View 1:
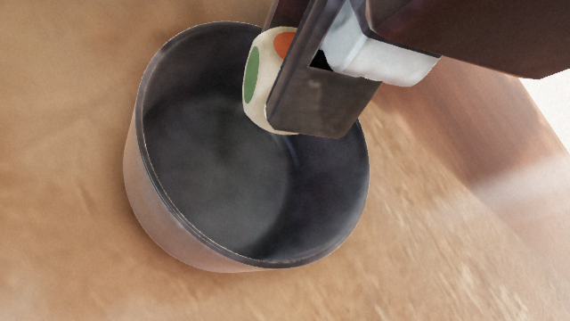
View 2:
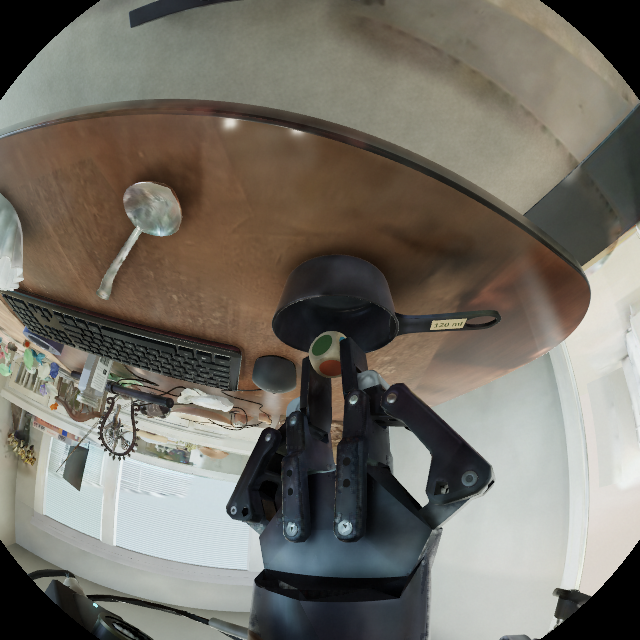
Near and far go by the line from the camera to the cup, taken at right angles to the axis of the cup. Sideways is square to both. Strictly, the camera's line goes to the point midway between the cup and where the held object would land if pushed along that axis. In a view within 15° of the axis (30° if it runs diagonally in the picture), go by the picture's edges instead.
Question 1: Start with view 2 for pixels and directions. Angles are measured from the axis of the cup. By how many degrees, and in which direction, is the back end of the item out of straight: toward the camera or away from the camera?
18°, toward the camera
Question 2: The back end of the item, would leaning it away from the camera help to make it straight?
Yes
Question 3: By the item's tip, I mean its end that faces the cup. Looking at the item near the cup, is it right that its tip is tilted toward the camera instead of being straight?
No
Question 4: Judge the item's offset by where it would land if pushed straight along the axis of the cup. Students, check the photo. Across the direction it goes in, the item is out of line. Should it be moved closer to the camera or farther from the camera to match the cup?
Farther
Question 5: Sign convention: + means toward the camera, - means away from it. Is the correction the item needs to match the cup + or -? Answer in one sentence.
The correction is -.
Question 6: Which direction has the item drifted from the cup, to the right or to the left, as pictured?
It has drifted to the left.
